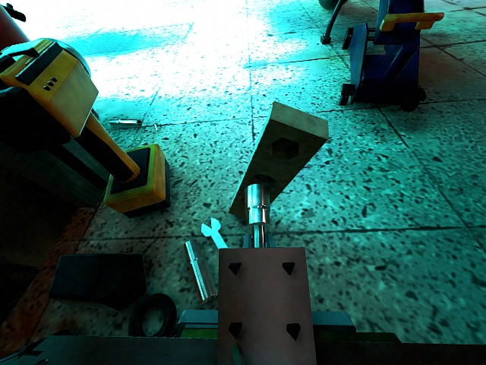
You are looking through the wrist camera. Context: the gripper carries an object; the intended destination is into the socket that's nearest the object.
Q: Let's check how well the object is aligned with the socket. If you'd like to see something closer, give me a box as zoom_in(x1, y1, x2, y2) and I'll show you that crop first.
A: zoom_in(210, 160, 310, 260)
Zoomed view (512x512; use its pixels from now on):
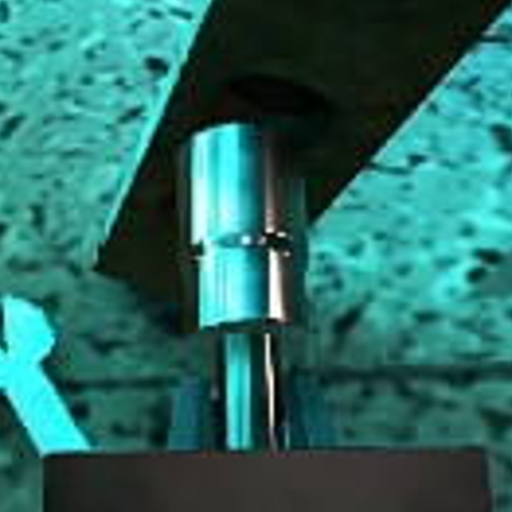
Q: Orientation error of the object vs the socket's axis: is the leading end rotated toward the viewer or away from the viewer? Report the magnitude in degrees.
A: 2° away
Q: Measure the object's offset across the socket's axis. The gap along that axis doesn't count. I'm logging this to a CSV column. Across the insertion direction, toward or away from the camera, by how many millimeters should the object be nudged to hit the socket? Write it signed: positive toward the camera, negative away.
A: 2.3
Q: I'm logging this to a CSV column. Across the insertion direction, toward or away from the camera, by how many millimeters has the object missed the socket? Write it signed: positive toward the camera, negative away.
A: -2.3
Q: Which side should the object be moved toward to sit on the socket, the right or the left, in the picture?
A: right
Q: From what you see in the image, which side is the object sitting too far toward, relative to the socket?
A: The left
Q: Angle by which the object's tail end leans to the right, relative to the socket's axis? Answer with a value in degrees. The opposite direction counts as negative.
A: 14
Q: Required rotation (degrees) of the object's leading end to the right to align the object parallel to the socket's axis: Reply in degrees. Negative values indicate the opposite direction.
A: 14
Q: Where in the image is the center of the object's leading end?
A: [238, 156]
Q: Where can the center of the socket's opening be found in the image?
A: [272, 115]
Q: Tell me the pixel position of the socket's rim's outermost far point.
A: [264, 148]
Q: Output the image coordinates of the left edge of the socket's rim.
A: [208, 101]
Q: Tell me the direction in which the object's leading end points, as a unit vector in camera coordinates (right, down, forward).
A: [0.00, -0.82, 0.58]
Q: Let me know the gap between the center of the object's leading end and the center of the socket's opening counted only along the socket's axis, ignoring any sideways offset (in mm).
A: 10.8
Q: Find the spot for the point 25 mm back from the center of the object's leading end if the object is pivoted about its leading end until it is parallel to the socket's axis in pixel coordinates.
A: [214, 259]
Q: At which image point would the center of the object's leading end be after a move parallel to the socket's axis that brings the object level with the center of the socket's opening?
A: [248, 115]
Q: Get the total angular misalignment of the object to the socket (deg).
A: 14
